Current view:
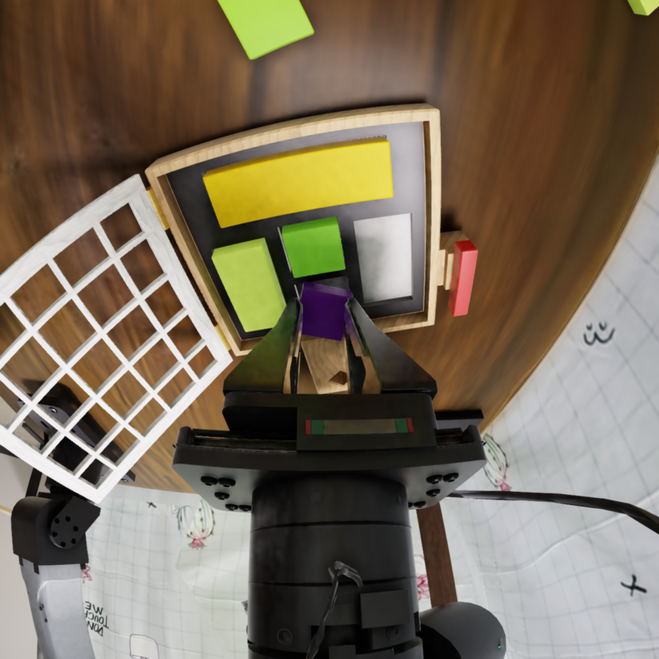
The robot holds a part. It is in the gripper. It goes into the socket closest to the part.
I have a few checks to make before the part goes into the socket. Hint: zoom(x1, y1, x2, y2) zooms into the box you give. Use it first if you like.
zoom(260, 250, 370, 360)
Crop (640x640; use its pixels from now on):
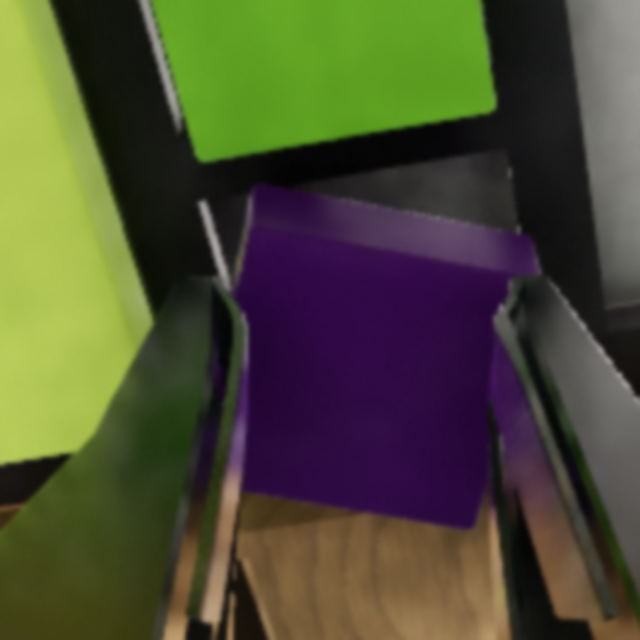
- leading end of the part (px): [364, 333]
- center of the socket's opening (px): [377, 290]
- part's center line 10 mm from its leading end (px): [367, 381]
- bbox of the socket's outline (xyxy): [196, 147, 543, 419]
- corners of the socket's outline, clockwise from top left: [196, 201], [507, 147], [543, 373], [262, 419]
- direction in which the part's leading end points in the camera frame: [-0.04, -0.51, 0.86]
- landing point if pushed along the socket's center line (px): [361, 294]
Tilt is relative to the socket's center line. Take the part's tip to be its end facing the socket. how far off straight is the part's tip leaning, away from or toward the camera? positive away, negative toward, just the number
+15°
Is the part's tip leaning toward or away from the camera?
It's leaning away from the camera.
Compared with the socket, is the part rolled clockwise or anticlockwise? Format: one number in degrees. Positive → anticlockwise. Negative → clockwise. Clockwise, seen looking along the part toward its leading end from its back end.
-23
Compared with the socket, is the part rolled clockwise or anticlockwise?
clockwise
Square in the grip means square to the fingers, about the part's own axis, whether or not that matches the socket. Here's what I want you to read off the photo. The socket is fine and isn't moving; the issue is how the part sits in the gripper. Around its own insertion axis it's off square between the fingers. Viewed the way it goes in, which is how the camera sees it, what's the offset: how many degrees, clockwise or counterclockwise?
10 degrees clockwise
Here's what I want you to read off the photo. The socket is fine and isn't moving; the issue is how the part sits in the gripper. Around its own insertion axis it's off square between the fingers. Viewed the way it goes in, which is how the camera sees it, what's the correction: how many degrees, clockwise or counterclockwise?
10 degrees counterclockwise
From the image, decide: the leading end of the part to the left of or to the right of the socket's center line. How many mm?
1.7 mm left
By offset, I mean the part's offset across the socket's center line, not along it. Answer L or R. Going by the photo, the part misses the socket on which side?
L
